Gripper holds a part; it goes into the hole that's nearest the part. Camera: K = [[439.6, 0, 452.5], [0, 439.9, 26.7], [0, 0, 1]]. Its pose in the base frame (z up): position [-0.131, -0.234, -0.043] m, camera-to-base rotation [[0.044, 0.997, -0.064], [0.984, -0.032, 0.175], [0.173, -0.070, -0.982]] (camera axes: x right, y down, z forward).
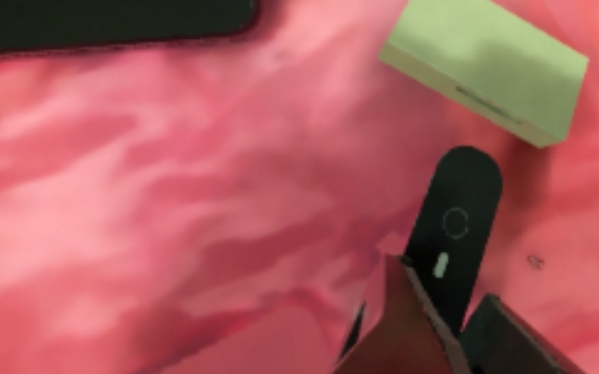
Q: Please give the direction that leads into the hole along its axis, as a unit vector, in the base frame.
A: [-0.79, 0.49, -0.37]
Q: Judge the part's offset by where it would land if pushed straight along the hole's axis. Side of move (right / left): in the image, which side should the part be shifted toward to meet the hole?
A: Left
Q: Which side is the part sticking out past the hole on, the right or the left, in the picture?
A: right
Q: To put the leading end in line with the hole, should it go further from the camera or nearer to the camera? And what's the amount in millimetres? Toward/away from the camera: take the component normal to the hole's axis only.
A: nearer, 5.1 mm
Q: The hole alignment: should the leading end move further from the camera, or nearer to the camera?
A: nearer
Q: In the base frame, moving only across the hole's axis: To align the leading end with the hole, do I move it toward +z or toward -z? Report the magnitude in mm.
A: +z, 4.1 mm
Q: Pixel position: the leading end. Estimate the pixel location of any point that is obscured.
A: (479, 149)
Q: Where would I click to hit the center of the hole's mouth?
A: (489, 106)
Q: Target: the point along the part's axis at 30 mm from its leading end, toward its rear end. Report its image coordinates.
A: (435, 281)
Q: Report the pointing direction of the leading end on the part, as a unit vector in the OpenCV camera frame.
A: [0.34, -0.81, 0.48]
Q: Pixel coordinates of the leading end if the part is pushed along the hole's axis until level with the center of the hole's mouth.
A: (492, 115)
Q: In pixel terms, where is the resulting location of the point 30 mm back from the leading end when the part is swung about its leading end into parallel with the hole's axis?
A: (429, 278)
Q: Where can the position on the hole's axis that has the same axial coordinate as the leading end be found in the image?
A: (475, 140)
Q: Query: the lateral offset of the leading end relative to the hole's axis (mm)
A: 5.3 mm
